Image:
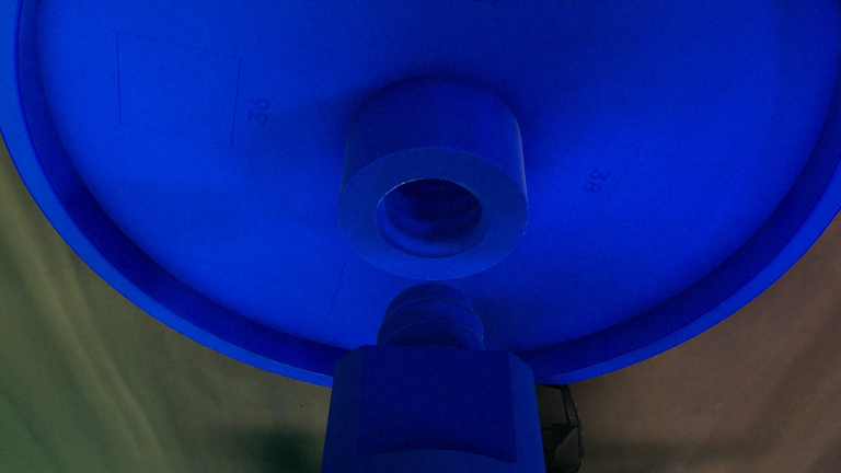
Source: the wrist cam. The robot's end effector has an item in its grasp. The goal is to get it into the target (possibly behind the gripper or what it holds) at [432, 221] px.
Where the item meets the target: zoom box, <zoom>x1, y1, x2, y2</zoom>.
<zoom>230, 13, 690, 473</zoom>
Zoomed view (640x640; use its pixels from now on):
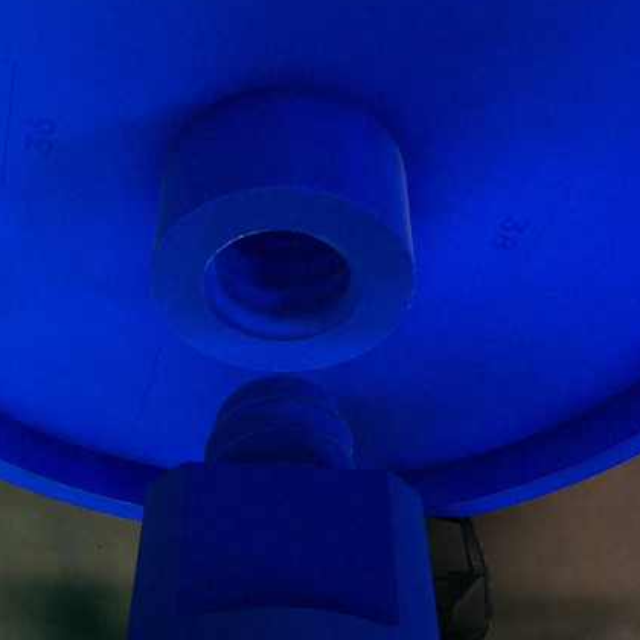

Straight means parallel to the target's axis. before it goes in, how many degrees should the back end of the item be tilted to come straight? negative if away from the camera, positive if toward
-7°

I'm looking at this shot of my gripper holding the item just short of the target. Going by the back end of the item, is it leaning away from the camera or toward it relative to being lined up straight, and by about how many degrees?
Toward the camera, 7°

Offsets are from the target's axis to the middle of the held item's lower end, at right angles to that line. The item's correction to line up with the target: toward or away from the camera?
Toward

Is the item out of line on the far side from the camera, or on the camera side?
On the far side from the camera, 4.5 mm.
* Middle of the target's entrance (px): (281, 289)
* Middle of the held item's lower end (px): (279, 410)
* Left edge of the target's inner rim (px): (202, 288)
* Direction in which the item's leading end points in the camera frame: [0.01, -0.65, 0.76]
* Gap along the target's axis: 21.5 mm
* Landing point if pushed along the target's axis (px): (281, 308)
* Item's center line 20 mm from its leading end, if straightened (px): (277, 524)
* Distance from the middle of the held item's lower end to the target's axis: 4.5 mm
